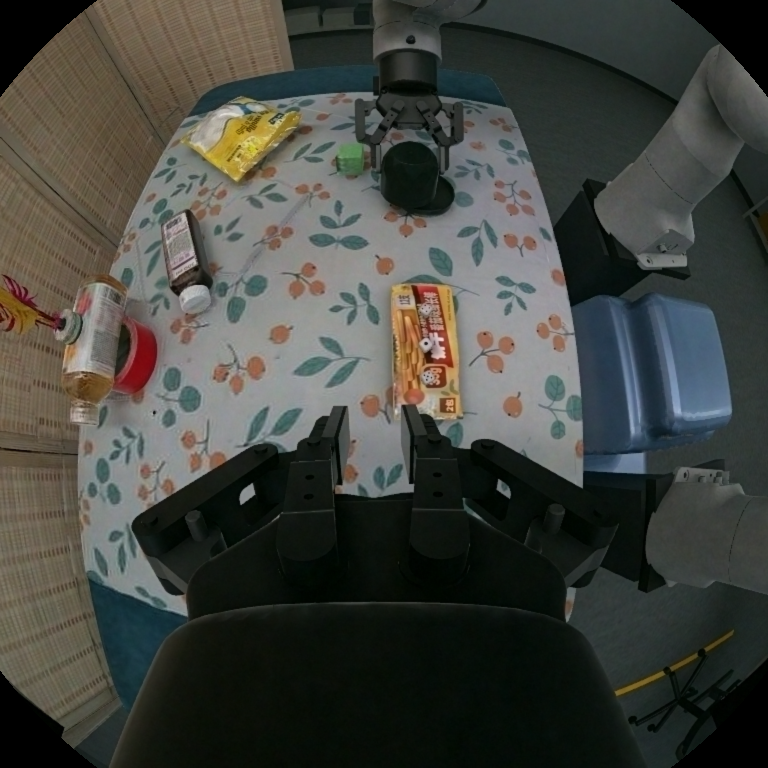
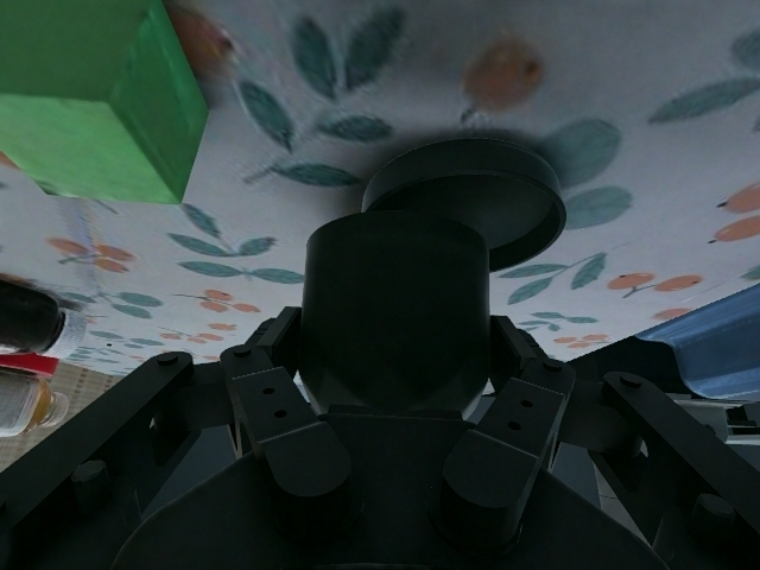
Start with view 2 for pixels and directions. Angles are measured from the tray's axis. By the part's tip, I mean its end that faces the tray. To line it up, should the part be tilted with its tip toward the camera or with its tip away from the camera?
Tilt it 2° with its tip away from the camera.

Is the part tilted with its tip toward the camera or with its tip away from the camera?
It's tilted 2° with its tip toward the camera.

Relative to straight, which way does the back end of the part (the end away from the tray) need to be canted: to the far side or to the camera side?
Camera side

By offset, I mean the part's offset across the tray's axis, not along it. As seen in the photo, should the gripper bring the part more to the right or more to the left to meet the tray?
It should bring it more to the right.

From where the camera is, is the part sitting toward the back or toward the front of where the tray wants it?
back
